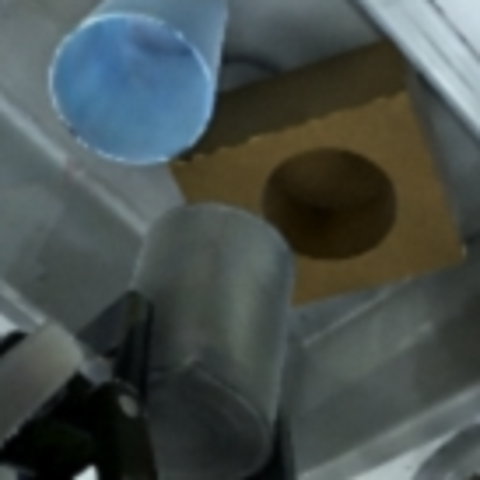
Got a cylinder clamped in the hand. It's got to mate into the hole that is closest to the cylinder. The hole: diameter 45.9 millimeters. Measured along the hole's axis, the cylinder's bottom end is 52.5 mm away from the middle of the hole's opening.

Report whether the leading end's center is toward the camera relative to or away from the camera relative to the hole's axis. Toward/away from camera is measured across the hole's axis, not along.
toward
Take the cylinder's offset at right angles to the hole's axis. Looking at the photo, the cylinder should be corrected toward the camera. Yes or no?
No
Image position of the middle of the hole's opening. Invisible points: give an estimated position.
(328,207)
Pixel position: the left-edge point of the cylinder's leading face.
(140,253)
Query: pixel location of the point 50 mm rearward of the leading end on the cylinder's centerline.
(186,400)
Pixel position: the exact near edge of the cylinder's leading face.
(223,201)
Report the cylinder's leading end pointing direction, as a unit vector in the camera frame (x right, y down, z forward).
[0.08, -0.58, 0.81]
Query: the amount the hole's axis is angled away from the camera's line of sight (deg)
35 degrees
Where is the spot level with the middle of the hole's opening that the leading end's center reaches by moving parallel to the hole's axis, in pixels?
(240,165)
